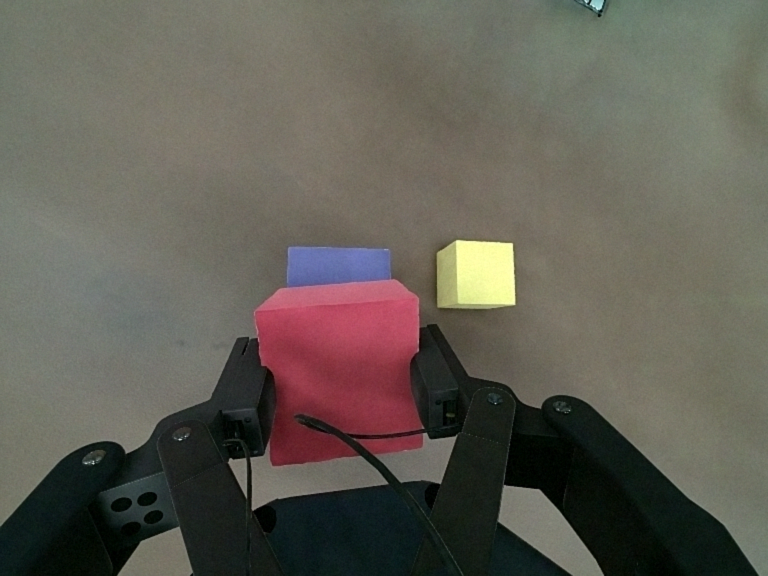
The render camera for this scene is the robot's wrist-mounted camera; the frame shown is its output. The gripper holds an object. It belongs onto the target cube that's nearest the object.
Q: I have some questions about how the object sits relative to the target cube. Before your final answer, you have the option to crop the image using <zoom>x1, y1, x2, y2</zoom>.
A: <zoom>160, 210, 480, 530</zoom>
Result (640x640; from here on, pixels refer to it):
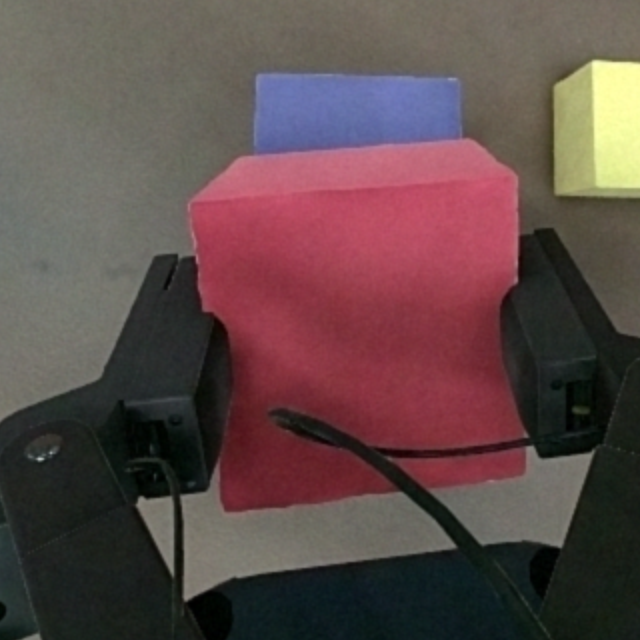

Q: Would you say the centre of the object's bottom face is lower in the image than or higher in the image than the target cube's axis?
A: Lower

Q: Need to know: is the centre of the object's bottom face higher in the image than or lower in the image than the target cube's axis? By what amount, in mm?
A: Lower, 21.5 mm

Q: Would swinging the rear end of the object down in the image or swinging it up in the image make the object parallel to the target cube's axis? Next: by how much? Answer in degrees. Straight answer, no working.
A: Up, 16 deg

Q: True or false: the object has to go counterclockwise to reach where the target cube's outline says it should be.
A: False.

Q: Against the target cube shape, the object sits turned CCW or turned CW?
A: CCW

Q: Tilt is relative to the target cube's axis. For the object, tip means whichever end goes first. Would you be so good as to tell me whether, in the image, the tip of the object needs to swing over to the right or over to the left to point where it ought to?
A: It needs to swing 3° over to the left.

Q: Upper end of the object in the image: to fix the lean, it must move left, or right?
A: right
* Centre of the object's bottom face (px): (365, 255)
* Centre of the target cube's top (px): (359, 178)
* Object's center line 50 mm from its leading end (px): (368, 330)
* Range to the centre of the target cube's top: 20.8 cm

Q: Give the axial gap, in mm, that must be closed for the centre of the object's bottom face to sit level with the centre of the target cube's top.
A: Unclear from nearly end-on: probably 2 to 23 mm. A side view would settle it.
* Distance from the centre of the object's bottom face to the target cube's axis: 21.5 mm
